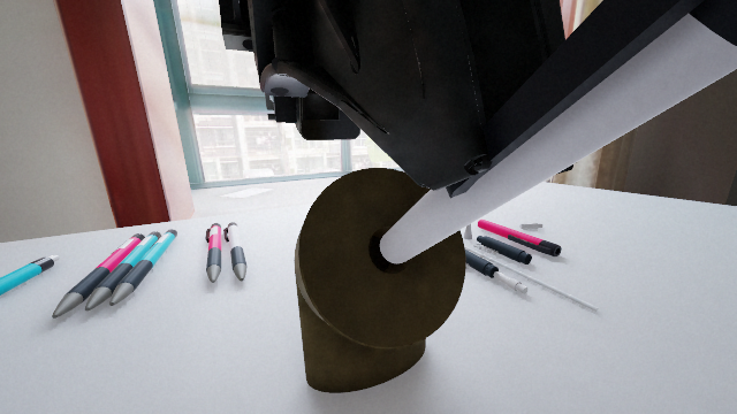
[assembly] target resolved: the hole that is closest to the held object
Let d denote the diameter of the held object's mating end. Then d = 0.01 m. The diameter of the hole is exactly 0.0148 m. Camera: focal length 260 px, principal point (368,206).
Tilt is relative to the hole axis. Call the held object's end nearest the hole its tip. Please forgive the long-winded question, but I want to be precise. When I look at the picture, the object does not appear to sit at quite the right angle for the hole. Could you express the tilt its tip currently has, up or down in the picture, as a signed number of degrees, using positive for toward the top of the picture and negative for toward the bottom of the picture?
-9°
